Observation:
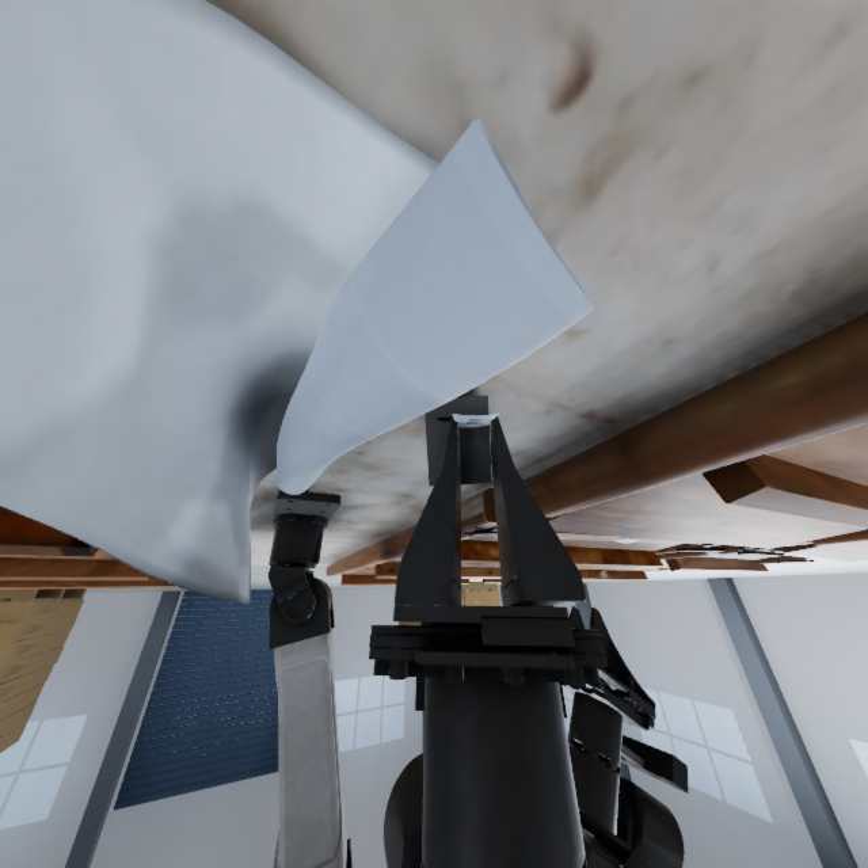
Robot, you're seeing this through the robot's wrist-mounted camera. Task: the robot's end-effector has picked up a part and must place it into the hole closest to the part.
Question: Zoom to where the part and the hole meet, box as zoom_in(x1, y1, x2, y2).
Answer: zoom_in(400, 370, 540, 510)
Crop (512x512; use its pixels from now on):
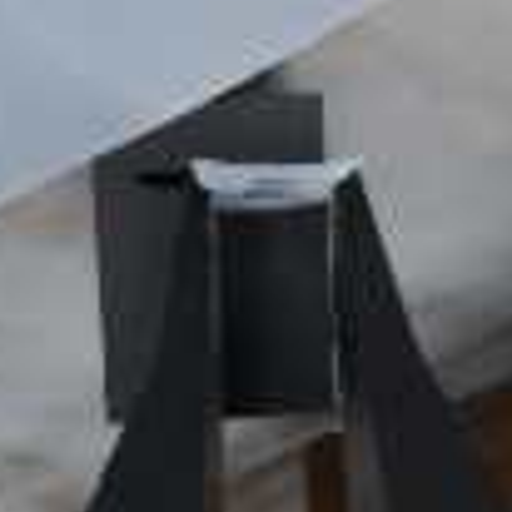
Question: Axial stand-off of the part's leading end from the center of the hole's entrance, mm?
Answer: Unclear when looking along the axis: probably 0 to 9 mm. A look from the side would settle it.
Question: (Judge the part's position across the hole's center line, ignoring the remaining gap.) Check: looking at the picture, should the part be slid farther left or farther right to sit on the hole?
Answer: Farther left
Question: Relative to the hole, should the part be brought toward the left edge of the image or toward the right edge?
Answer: It should be brought toward the left edge.
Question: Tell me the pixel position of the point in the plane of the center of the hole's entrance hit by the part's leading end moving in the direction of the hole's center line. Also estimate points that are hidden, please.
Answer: (267, 205)
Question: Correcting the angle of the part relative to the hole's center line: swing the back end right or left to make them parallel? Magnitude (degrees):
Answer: right, 3 degrees
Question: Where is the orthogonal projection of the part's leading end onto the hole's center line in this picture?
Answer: (200, 179)
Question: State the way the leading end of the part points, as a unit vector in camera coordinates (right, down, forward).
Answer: [0.08, 0.10, 0.99]
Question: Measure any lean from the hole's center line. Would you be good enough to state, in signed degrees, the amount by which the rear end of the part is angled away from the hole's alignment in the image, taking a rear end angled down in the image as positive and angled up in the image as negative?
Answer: -9°
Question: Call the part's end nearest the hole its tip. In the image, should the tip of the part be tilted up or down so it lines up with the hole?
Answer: up
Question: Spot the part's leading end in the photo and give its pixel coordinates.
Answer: (268, 206)
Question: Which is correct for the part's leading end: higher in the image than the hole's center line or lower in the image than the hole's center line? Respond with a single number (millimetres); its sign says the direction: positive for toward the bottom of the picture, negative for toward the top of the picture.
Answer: +3.9
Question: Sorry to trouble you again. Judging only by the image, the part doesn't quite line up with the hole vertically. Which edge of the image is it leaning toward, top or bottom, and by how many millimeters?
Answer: Bottom, 3.9 mm
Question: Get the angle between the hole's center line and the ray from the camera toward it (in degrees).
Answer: 2 degrees
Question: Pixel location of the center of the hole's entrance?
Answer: (199, 178)
